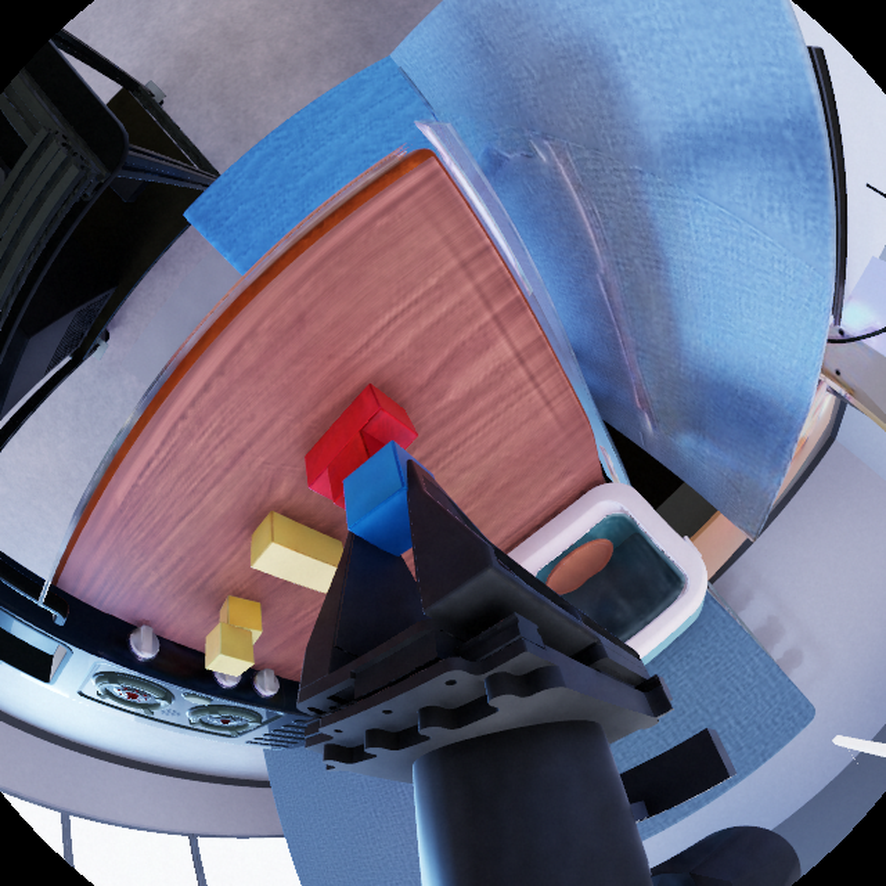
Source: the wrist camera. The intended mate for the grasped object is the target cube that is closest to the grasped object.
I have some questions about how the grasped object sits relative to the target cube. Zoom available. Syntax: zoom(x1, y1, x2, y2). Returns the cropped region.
zoom(270, 360, 490, 580)
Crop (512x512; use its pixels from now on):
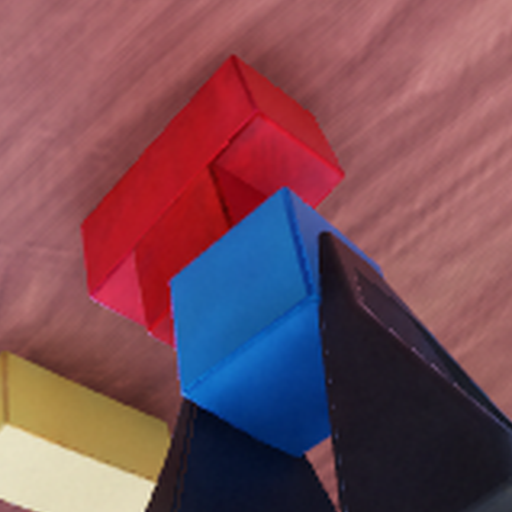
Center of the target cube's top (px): [245, 317]
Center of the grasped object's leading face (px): [275, 272]
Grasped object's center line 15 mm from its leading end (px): [288, 327]
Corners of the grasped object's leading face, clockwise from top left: [166, 278], [284, 182], [381, 265], [268, 349]
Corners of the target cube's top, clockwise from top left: [238, 234], [345, 299], [253, 388], [143, 334]
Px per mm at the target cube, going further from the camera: 3.6
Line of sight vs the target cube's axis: 43°
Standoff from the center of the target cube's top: 6.6 mm
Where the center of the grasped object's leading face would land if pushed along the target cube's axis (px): [267, 251]
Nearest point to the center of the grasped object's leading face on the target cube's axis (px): [252, 338]
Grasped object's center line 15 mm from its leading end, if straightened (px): [295, 324]

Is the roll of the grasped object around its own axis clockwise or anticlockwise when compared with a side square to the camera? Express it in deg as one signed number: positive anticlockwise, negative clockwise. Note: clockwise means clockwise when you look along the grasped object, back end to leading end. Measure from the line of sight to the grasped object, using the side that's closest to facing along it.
32

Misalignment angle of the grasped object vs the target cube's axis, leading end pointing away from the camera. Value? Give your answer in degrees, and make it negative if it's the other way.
-1

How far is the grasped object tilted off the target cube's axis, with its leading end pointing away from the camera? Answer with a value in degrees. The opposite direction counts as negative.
-1

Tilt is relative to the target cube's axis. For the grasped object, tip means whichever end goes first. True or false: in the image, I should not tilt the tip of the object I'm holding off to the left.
False

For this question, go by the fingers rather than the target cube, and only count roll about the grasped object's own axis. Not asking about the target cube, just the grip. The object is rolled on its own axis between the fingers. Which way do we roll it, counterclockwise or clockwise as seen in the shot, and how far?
Counterclockwise, 6°

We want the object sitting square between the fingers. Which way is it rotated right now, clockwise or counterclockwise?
Right now it's rotated clockwise, by 6°.

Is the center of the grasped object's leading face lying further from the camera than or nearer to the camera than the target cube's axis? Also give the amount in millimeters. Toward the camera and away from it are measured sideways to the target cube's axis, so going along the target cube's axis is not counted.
Nearer, 14.5 mm

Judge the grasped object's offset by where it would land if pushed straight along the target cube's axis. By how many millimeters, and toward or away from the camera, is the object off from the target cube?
14.5 mm toward the camera.

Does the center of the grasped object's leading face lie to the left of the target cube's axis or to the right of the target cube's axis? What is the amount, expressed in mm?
Right, 8.4 mm

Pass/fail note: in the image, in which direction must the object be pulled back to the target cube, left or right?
Left
